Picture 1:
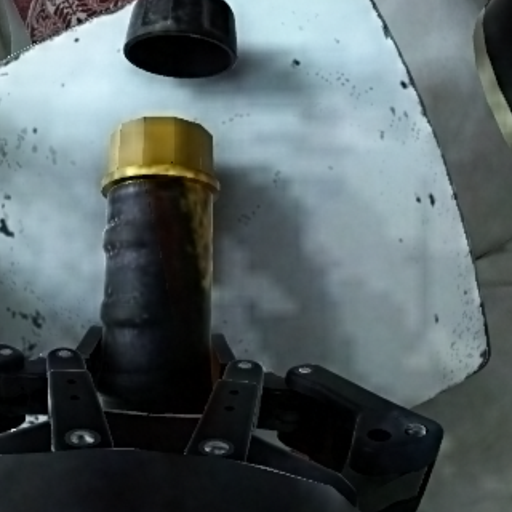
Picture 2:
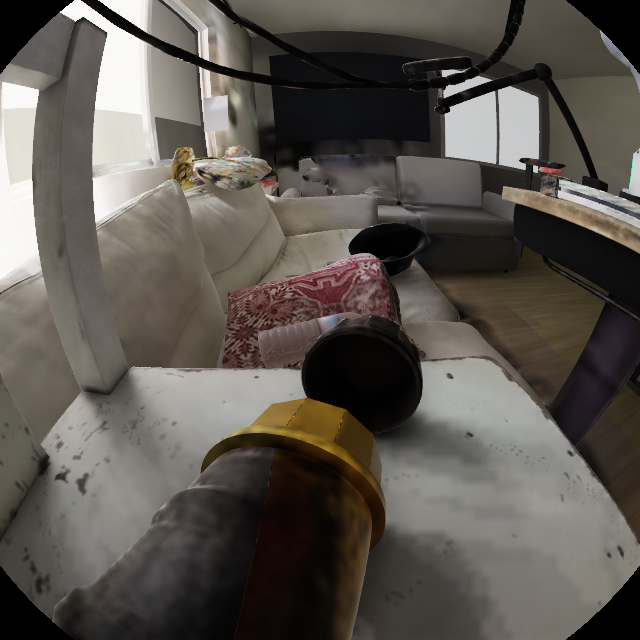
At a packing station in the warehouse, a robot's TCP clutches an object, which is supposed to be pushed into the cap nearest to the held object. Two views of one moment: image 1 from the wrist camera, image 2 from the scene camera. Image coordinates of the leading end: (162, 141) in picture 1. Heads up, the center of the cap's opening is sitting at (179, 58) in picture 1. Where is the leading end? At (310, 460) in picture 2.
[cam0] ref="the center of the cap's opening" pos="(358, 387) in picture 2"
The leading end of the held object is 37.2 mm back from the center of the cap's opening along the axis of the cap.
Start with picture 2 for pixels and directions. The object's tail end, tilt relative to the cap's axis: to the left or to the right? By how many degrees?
Right, 2°
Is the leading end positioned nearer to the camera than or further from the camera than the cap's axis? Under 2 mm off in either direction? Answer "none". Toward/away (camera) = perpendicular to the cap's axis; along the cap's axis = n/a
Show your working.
Picture 2: leading end at (310, 460), cap at (358, 387)
Picture 1: leading end at (162, 141), cap at (179, 58)
Let g be the gap along the axis, d the offset away from picture 2's camera, and s the offset to the right in picture 2
s ≈ -4.2 mm
In picture 2 it looks 28.8 mm out along the axis: 0.58 g + 0.81 d + 0.03 s = 28.8
In picture 1 it looks 37.5 mm out along the axis: 0.92 g + 0.4 d + 0.04 s = 37.5
Solving: g = 36.9 mm, d = 9.3 mm
So: Further
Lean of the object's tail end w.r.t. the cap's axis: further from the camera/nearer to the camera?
Nearer
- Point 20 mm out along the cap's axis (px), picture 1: (176, 99)
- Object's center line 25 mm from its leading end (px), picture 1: (160, 193)
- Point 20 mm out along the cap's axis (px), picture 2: (345, 417)
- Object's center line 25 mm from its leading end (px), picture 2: (286, 512)
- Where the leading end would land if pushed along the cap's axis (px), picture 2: (342, 398)
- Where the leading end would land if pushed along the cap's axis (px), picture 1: (168, 64)
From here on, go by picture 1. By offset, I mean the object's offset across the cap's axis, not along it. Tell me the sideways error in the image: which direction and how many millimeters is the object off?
Left, 4.8 mm
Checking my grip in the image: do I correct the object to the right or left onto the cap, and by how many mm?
Right, 4.8 mm
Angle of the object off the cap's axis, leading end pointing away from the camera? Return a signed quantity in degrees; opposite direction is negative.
14
